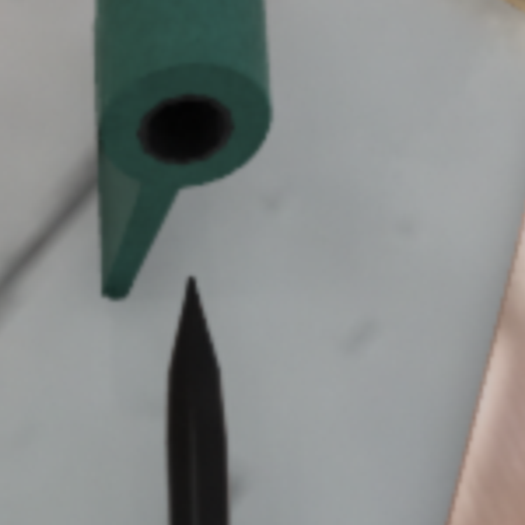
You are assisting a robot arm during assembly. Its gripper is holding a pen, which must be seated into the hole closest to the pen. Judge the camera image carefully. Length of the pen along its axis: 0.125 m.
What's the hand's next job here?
Tilt the pen's back end 9 deg to the near side, pivoting on its leading end. Move the pen 1.7 mm to the near side. Then guide it straight in.
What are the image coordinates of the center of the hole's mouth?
(185, 131)
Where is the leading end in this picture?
(191, 277)
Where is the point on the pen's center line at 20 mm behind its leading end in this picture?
(195, 414)
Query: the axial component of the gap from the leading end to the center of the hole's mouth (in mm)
22.6
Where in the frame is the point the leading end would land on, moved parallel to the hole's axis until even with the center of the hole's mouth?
(184, 139)
